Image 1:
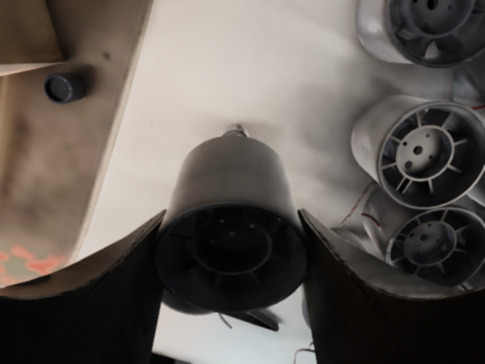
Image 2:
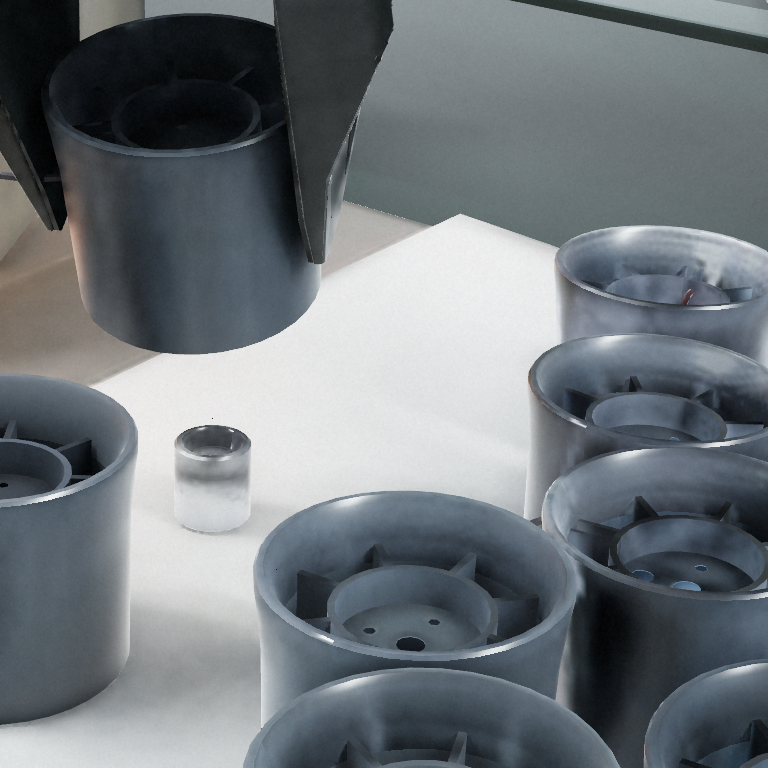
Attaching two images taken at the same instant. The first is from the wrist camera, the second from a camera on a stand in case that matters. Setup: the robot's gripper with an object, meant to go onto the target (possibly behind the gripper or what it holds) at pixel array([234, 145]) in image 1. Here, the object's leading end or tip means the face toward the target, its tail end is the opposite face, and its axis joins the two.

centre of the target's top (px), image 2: [213, 441]
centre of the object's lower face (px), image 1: [233, 184]
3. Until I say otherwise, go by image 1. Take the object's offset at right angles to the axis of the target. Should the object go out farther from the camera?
No
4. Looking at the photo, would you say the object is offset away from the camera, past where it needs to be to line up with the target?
Yes
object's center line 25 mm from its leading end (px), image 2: [192, 184]
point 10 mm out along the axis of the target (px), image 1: [234, 149]
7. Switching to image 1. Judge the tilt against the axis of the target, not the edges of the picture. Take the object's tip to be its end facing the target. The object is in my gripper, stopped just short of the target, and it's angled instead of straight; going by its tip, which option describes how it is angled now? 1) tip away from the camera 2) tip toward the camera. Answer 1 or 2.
2
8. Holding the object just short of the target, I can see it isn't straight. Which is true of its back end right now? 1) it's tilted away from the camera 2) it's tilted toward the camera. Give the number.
1
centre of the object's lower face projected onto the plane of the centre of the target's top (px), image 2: [200, 456]
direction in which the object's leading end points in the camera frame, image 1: [-0.01, -0.57, 0.82]
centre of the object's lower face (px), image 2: [201, 281]
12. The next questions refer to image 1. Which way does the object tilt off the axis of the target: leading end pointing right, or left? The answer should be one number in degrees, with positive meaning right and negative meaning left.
-0.7
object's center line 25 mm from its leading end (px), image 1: [232, 219]
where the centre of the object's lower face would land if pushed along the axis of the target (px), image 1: [234, 158]
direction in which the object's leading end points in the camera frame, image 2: [0.02, 0.78, 0.63]
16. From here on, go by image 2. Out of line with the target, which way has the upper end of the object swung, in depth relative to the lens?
Toward the lens
